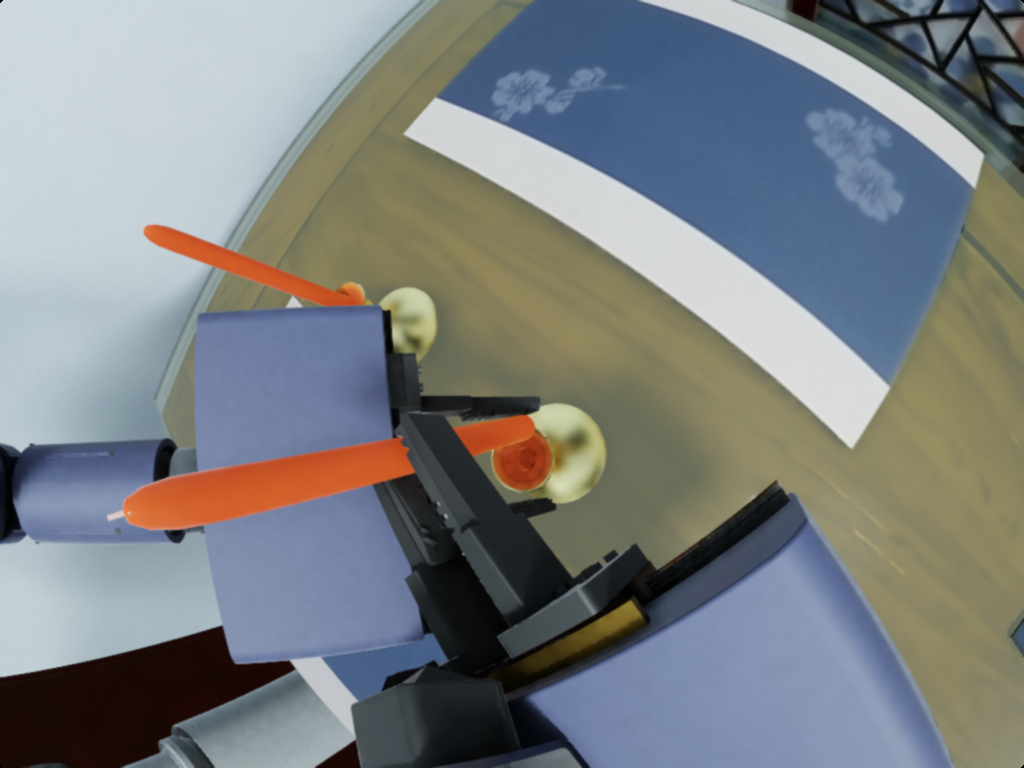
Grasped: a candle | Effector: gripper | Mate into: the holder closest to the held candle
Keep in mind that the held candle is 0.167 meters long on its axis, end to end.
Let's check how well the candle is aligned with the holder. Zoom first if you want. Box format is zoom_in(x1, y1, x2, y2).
zoom_in(400, 360, 640, 600)
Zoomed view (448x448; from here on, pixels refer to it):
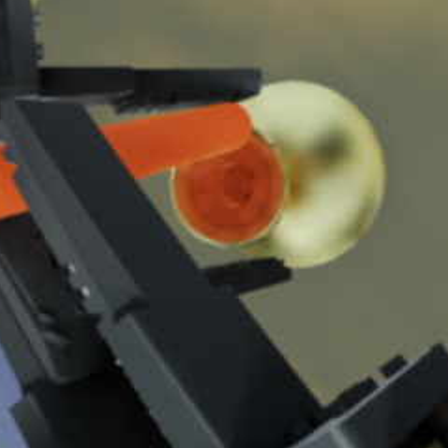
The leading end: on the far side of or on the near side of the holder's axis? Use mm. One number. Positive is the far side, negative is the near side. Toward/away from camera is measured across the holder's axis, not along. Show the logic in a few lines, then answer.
Leading end at (232, 125), holder at (227, 185)
Gap along the axis ≈ 24.6 mm
Pushed straight in, it lands at (261, 127)
Its miss has a component of 38.4 px to the near side
Scale that way ≈ 3.47 px/mm
Offset = 38.4 / 3.47 = 11.1 mm
=> -11.1
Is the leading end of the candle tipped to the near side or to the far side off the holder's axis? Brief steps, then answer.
Leading end at (232, 125)
50 mm back along its center line: (120, 152)
If it were straight, that would be at (144, 121)
The difference has a component of 27.0 px to the far side
At about 4.76 px/mm, that's 27.0 / 4.76 = 5.7 mm
Its back end leans asin(5.7 / 50) = 7° that way, so its leading end points to the near side
=> near side
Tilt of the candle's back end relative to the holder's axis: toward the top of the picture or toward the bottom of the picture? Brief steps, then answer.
Leading end at (232, 125)
50 mm back along its center line: (120, 152)
If it were straight, that would be at (144, 121)
The difference has a component of 29.5 px toward the bottom of the picture
At about 5.29 px/mm, that's 29.5 / 5.29 = 5.6 mm
Its back end leans asin(5.6 / 50) = 6° that way, so its leading end points toward the top of the picture
=> down
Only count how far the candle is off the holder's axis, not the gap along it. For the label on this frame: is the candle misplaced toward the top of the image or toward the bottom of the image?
Top
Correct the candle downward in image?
Yes
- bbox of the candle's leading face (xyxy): [210, 102, 253, 149]
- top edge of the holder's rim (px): (223, 130)
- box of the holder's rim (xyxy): [176, 130, 280, 240]
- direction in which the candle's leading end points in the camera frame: [0.45, -0.02, 0.89]
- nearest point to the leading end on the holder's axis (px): (193, 190)
